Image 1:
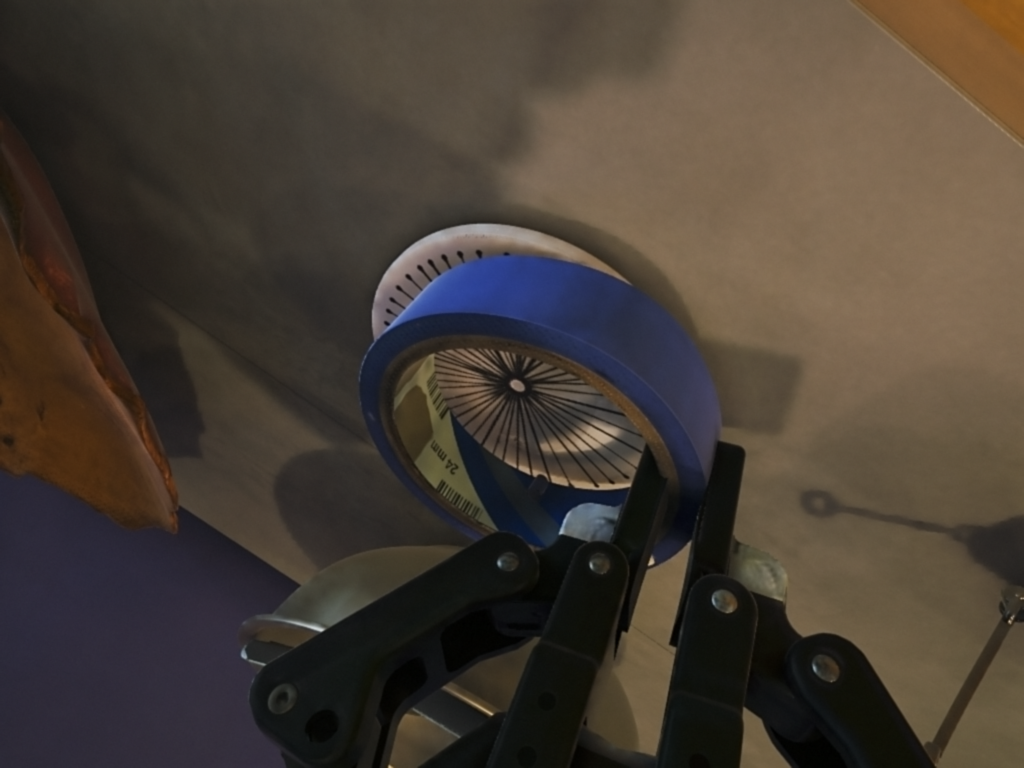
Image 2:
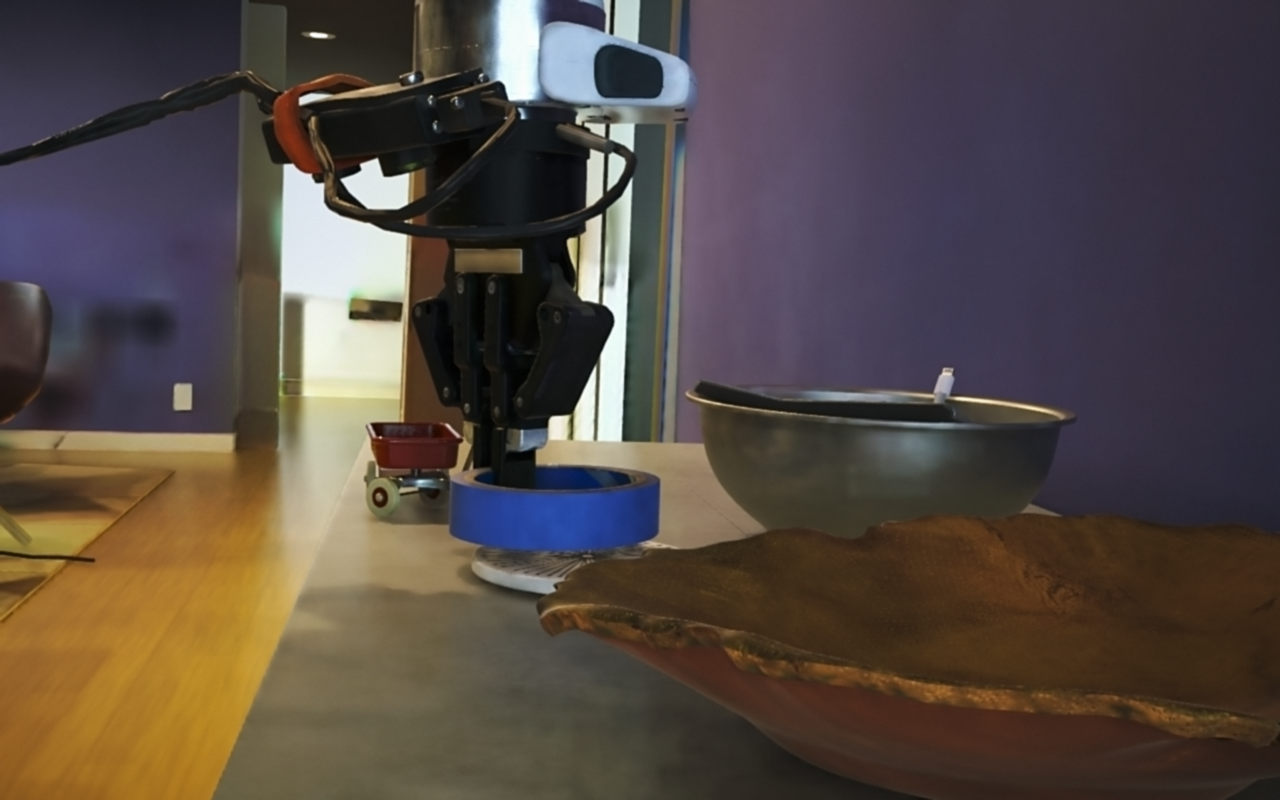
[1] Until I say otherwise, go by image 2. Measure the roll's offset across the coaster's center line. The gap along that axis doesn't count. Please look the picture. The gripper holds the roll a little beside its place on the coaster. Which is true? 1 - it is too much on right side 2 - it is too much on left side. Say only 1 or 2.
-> 2

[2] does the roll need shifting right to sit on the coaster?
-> yes

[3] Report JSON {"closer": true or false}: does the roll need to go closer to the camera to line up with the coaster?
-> {"closer": true}

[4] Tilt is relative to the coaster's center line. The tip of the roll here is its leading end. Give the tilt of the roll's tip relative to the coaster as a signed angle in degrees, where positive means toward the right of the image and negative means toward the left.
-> +2°
